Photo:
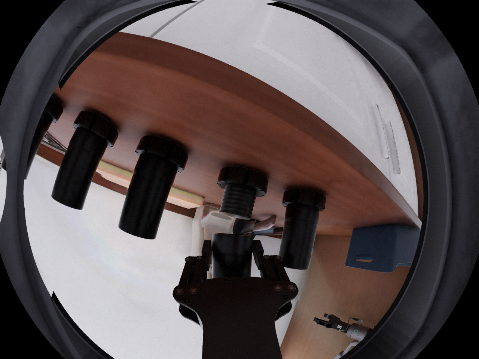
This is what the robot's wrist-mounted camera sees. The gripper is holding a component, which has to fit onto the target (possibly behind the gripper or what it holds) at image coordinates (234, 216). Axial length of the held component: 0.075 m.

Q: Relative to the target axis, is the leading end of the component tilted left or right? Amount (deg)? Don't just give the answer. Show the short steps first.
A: Leading end at (233, 234)
30 mm back along its center line: (232, 261)
If it were straight, that would be at (226, 261)
The difference has a component of 5.3 px right
At about 0.95 px/mm, that's 5.3 / 0.95 = 5.6 mm
Its tail end leans asin(5.6 / 30) = 11° that way, so its leading end points left
So: left, 11°
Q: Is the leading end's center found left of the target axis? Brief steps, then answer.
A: Leading end at (233, 234), target at (234, 216)
Gap along the axis ≈ 19.3 mm
Pushed straight on, it lands at (237, 216)
Its miss has a component of 2.8 px right
Scale that way ≈ 0.93 px/mm
Offset = 2.8 / 0.93 = 3.0 mm
So: no
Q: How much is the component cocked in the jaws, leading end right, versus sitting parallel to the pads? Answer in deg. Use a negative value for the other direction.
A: 2
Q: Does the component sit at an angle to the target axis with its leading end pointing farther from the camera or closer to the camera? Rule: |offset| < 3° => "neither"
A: neither
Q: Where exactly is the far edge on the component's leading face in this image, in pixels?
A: (233, 233)
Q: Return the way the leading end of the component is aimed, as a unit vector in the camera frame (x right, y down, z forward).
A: [0.04, -0.96, 0.28]
